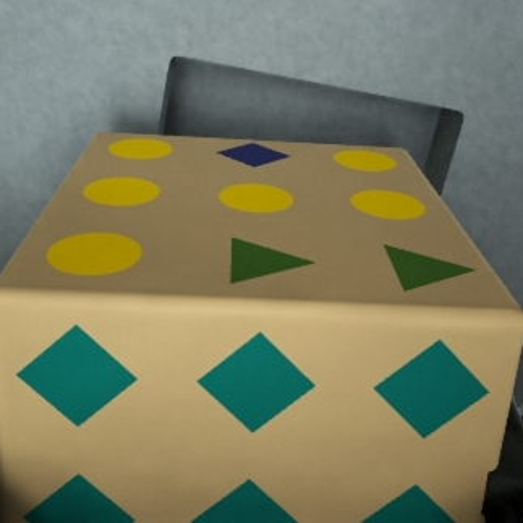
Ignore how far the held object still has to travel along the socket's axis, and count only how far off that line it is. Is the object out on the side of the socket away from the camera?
Yes
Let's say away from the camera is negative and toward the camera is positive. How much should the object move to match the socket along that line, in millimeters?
+5.5 mm
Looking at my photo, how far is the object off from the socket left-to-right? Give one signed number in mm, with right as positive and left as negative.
-9.7 mm
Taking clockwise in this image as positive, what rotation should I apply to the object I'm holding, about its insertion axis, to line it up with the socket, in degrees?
+7.7°
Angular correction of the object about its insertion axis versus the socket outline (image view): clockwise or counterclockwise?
clockwise
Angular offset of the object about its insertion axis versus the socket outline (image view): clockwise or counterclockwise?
counterclockwise
